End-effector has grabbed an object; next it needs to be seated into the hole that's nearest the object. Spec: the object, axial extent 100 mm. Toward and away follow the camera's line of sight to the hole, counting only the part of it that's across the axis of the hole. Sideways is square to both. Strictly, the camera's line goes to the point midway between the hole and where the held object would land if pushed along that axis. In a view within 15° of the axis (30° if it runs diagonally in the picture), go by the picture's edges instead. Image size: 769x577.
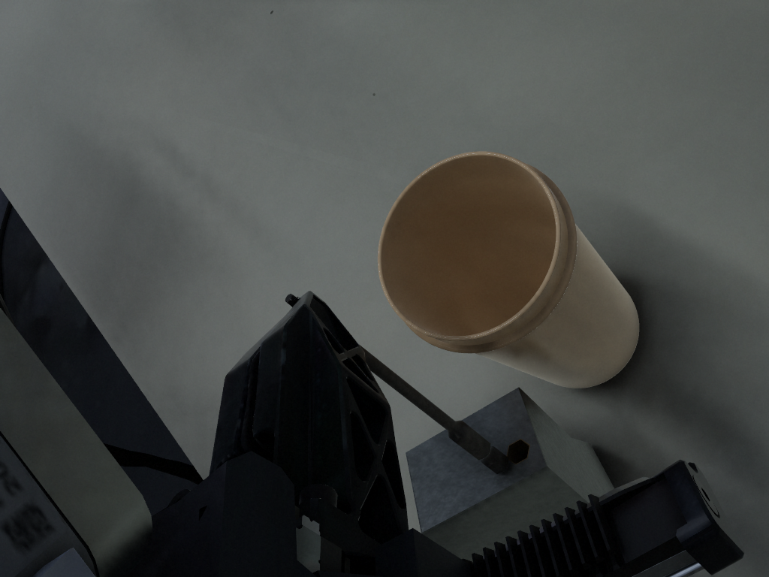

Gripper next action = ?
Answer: Move the object 0.7 cm toward the top of the picture and 0.1 cm nearer to the camera. Then guide it straight in.
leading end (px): [500, 464]
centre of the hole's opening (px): [518, 451]
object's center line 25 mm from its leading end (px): [458, 431]
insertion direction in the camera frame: [0.60, 0.55, 0.58]
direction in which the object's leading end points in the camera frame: [0.59, 0.53, 0.60]
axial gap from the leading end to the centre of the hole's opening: 0.1 cm
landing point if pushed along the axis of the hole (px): [502, 465]
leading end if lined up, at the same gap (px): [516, 450]
